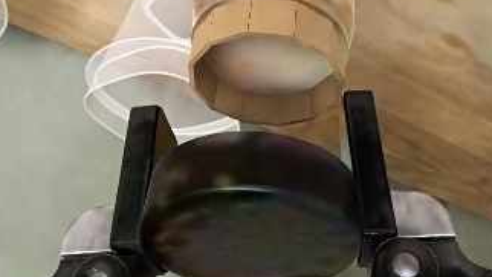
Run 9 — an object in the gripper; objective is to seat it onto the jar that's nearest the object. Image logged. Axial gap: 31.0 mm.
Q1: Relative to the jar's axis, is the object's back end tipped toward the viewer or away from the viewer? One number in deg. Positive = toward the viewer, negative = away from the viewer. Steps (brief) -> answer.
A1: If it were straight, the object would be seen about 66° from end-on
It's seen about 59° from end-on
Its back end leans 66 - 59 = 7° toward the viewer, so its leading end points away from the viewer
Answer: 7

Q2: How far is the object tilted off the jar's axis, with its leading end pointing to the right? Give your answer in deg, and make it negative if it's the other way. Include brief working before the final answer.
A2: Leading end at (253, 191)
10 mm back along its center line: (252, 230)
If it were straight, that would be at (249, 232)
The difference has a component of 2.4 px to the right
At about 4.46 px/mm, that's 2.4 / 4.46 = 0.5 mm
Its back end leans asin(0.5 / 10) = 3° that way, so its leading end points to the left
Answer: -3

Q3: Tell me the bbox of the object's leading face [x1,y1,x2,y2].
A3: [151, 129, 357, 238]

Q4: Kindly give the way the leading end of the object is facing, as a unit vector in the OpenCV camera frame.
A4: [0.04, -0.76, 0.65]

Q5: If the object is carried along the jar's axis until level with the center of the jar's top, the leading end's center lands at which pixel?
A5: (265, 85)
